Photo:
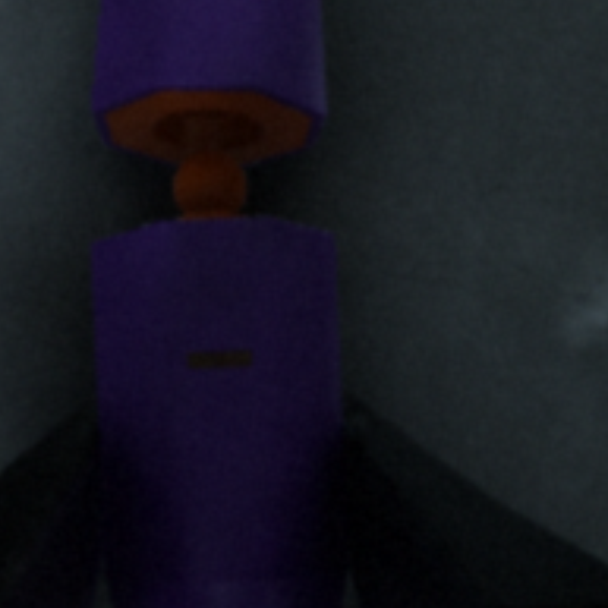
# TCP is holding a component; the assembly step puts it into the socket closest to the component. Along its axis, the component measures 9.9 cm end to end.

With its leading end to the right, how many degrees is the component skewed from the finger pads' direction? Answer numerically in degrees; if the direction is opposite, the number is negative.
-1

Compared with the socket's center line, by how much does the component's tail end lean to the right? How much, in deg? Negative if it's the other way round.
3

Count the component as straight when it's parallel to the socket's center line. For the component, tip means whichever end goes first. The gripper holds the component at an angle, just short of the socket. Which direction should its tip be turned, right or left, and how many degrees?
Right, 3 degrees

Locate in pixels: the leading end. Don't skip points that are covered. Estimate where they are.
(208, 152)

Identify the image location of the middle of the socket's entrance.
(208, 130)

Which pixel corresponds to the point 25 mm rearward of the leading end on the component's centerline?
(215, 316)

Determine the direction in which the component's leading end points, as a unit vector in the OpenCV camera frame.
[-0.04, -0.97, 0.25]

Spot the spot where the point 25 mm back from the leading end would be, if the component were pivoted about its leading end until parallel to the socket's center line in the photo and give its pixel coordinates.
(205, 317)

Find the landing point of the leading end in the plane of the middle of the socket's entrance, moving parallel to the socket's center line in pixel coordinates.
(208, 131)

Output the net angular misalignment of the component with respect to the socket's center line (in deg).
3°
